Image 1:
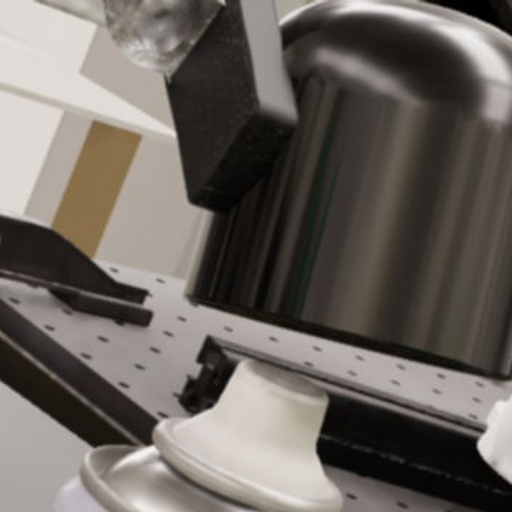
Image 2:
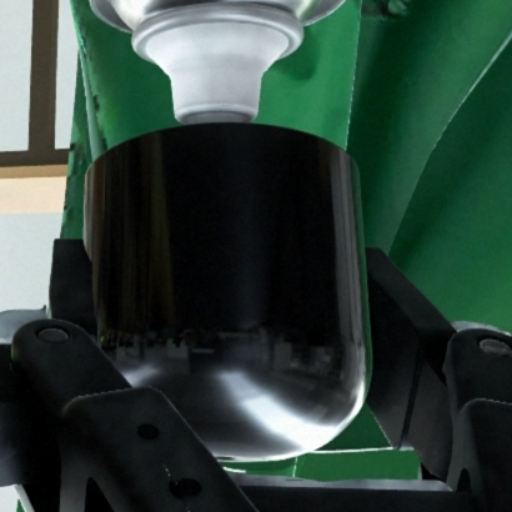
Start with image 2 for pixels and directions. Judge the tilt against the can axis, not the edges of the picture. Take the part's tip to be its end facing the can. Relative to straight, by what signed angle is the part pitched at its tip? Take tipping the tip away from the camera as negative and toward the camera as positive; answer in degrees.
-15°
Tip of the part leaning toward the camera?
No
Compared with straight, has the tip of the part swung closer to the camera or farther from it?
farther
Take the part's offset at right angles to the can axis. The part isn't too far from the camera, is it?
Yes, it is.
